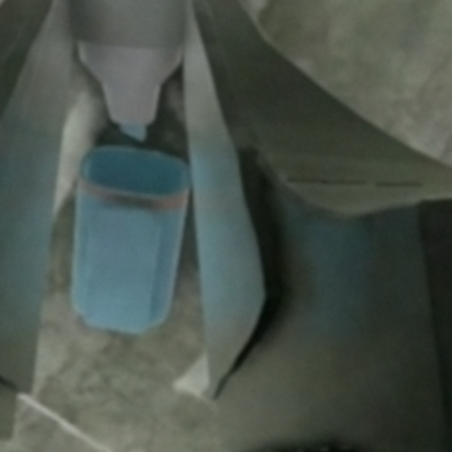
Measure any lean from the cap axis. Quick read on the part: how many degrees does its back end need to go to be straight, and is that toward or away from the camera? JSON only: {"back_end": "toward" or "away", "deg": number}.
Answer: {"back_end": "away", "deg": 5}
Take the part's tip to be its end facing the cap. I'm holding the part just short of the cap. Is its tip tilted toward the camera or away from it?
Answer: Away from the camera.
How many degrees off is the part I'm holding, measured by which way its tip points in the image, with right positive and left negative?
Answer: 5°
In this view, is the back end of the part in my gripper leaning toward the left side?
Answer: Yes
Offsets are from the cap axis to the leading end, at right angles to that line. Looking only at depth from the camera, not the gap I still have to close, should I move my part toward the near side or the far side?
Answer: Toward the far side.
